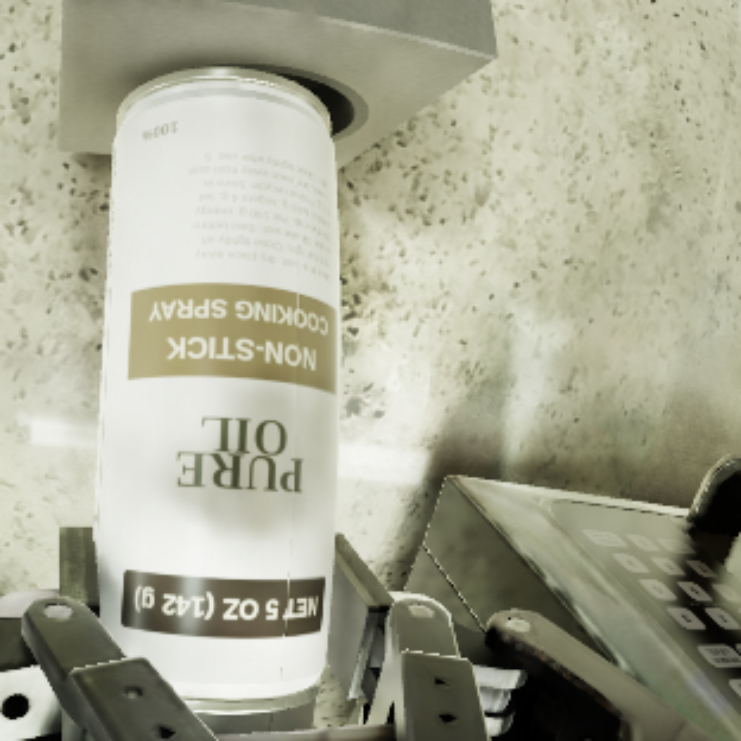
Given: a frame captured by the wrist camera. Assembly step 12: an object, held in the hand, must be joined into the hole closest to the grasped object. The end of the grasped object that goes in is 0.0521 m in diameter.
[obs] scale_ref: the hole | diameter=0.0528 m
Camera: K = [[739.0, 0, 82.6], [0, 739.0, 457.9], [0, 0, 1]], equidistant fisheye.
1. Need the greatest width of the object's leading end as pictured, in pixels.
213 px

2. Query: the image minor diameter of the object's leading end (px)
103 px

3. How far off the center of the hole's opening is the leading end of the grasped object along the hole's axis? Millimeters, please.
5.6 mm

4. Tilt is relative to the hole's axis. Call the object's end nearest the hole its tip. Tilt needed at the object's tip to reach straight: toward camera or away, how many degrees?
Toward, 9°

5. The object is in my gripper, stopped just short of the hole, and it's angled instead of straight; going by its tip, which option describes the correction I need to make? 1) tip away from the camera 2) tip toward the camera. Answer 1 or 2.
2

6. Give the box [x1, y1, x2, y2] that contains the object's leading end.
[117, 65, 330, 169]

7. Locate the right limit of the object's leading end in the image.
(329, 127)

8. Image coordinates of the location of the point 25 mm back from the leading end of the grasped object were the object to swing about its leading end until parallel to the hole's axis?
(222, 222)

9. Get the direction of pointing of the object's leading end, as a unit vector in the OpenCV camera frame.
[0.06, -1.00, 0.05]

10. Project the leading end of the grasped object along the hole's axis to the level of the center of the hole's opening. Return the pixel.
(223, 102)

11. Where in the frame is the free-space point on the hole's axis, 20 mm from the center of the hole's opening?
(249, 188)

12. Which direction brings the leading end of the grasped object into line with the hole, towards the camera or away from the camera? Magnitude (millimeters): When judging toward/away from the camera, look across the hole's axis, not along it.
Away, 6.7 mm

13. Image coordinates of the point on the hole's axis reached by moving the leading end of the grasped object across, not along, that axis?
(249, 133)

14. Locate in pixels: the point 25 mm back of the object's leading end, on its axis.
(223, 217)

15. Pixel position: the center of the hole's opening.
(249, 113)

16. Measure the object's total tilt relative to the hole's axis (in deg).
9°
